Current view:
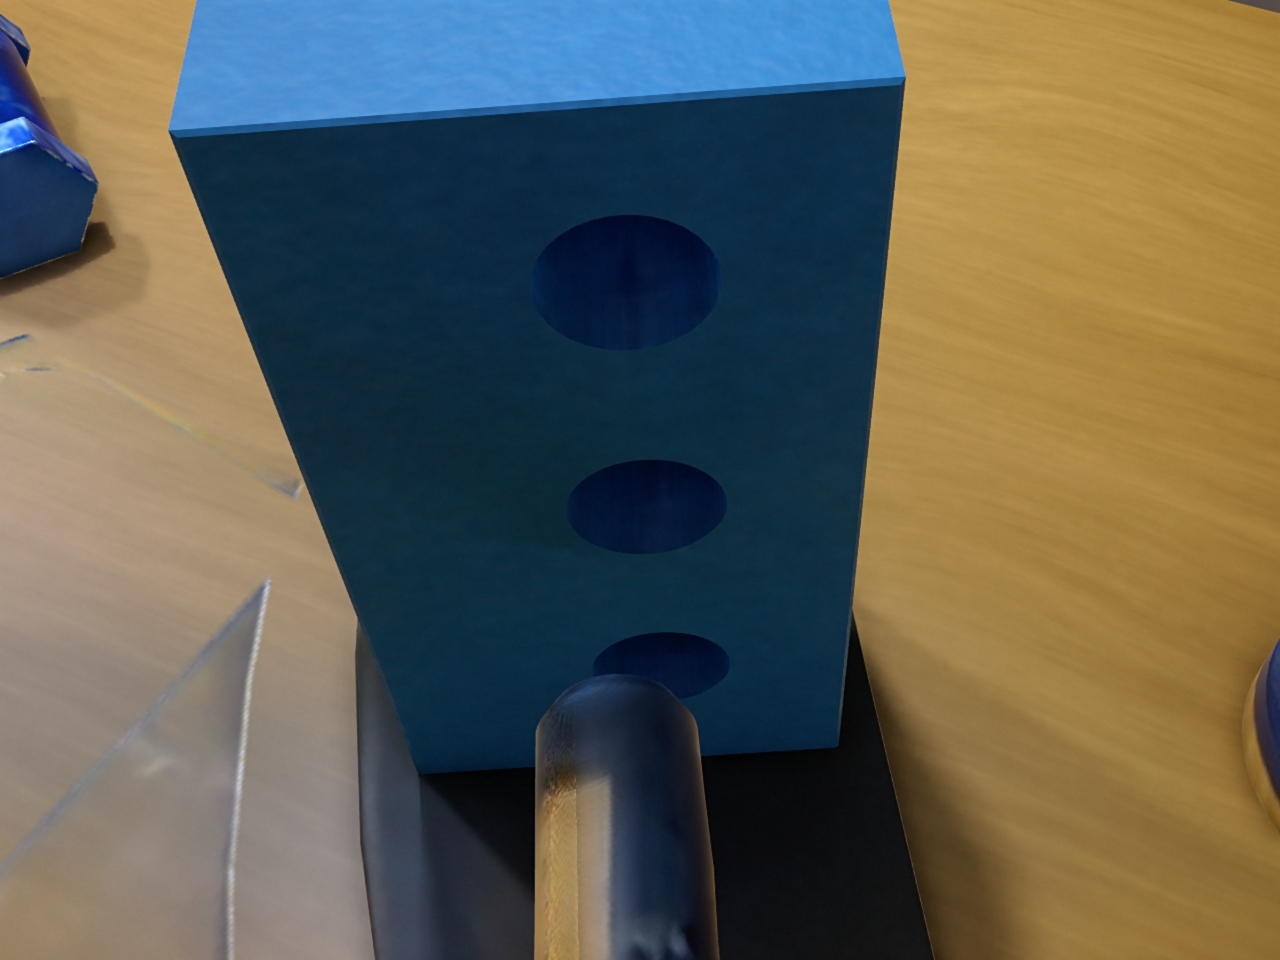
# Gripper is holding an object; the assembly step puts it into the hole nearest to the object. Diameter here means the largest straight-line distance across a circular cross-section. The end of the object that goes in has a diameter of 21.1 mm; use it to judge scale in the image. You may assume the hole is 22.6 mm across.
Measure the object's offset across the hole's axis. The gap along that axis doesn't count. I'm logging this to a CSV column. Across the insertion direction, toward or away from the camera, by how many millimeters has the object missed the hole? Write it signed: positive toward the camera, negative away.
-3

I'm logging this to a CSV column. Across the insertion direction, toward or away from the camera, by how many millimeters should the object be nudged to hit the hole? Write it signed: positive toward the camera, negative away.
3

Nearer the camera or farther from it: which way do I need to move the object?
Nearer the camera.

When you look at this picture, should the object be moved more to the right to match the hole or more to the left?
right

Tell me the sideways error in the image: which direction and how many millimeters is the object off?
Left, 5 mm

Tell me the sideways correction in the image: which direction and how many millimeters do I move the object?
Right, 5 mm

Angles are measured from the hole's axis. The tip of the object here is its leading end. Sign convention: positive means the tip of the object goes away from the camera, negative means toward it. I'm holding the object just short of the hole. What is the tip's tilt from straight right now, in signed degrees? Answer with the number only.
10
